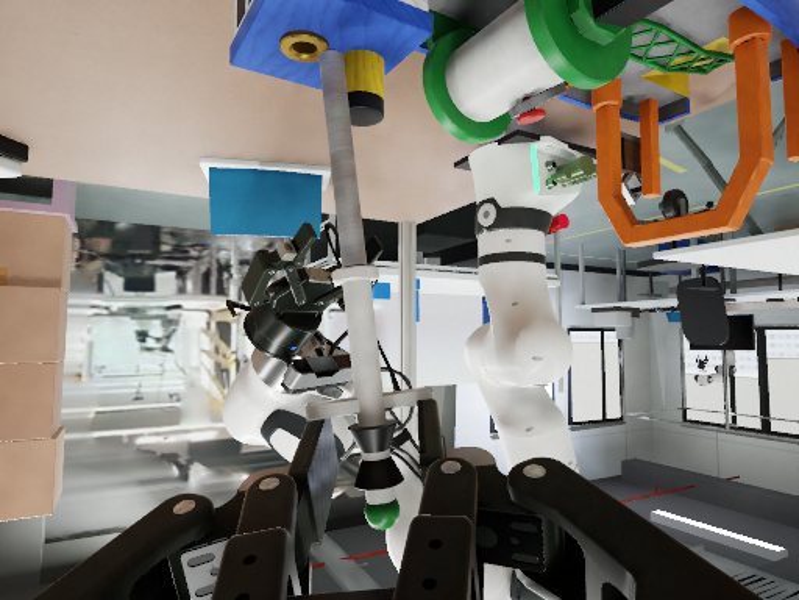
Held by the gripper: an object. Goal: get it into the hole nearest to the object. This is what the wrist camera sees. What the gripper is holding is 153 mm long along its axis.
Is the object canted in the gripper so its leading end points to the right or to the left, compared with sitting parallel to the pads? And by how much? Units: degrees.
1° left
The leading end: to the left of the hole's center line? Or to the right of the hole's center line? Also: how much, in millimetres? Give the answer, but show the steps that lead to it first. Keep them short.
Leading end at (330, 51), hole at (304, 50)
Gap along the axis ≈ 5.9 mm
Pushed straight in, it lands at (330, 34)
Its miss has a component of 25.7 px to the right
Scale that way ≈ 3.02 px/mm
Offset = 25.7 / 3.02 = 8.5 mm
So: 8.5 mm right
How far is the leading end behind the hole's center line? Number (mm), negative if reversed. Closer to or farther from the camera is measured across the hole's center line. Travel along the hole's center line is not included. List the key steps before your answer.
Leading end at (330, 51), hole at (304, 50)
Gap along the axis ≈ 5.9 mm
Pushed straight in, it lands at (330, 34)
Its miss has a component of 18.2 px toward the viewer
Scale that way ≈ 1.68 px/mm
Offset = 18.2 / 1.68 = 10.8 mm
So: -10.8
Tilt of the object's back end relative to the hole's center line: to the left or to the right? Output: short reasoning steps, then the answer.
Leading end at (330, 51)
50 mm back along its center line: (347, 201)
If it were straight, that would be at (328, 201)
The difference has a component of 18.8 px to the right
At about 3.14 px/mm, that's 18.8 / 3.14 = 6.0 mm
Its back end leans asin(6.0 / 50) = 7° that way, so its leading end points to the left
So: right
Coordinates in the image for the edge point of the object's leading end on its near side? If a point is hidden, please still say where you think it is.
(330, 45)
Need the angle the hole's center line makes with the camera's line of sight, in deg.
60
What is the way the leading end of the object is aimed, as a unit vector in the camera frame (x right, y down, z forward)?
[-0.12, -0.99, 0.06]
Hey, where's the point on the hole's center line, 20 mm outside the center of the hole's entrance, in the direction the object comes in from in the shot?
(303, 106)
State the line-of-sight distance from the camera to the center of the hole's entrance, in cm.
20.1 cm
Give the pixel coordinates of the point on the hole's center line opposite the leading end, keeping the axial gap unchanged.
(304, 66)
